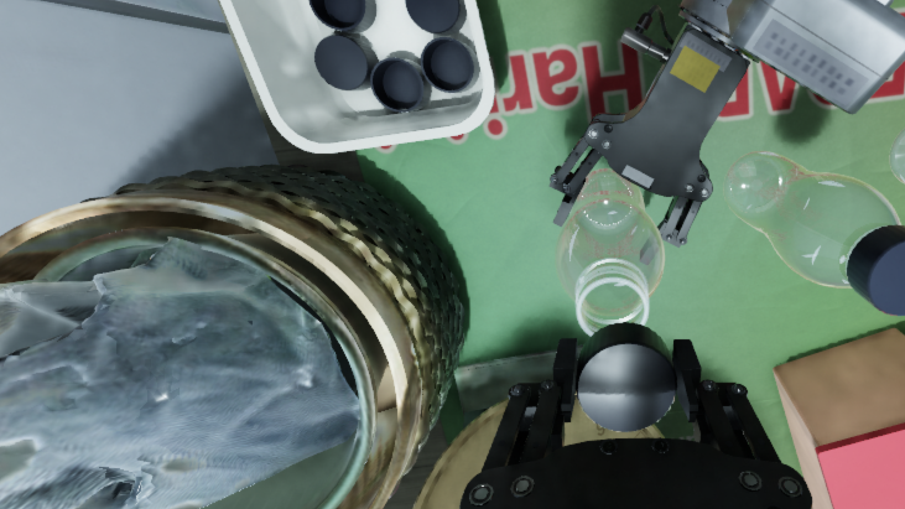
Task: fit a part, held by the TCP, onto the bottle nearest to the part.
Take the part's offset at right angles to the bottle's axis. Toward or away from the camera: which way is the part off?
Away from the camera
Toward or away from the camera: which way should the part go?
Toward the camera
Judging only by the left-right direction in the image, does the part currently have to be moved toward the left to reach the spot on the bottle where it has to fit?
Yes
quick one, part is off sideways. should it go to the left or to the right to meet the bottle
to the left
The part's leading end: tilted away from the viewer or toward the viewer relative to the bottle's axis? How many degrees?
Away, 6 deg
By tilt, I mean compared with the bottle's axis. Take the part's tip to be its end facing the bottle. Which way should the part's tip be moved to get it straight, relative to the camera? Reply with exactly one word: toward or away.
toward
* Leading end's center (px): [624, 365]
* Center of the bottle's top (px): [612, 312]
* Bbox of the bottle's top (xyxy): [576, 278, 648, 343]
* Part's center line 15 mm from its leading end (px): [626, 385]
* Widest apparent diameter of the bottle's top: 74 px
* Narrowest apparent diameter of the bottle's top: 64 px
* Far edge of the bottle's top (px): [615, 344]
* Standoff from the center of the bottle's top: 1.66 cm
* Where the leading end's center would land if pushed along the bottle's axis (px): [622, 344]
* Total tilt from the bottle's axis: 6 deg
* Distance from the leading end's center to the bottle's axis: 1.75 cm
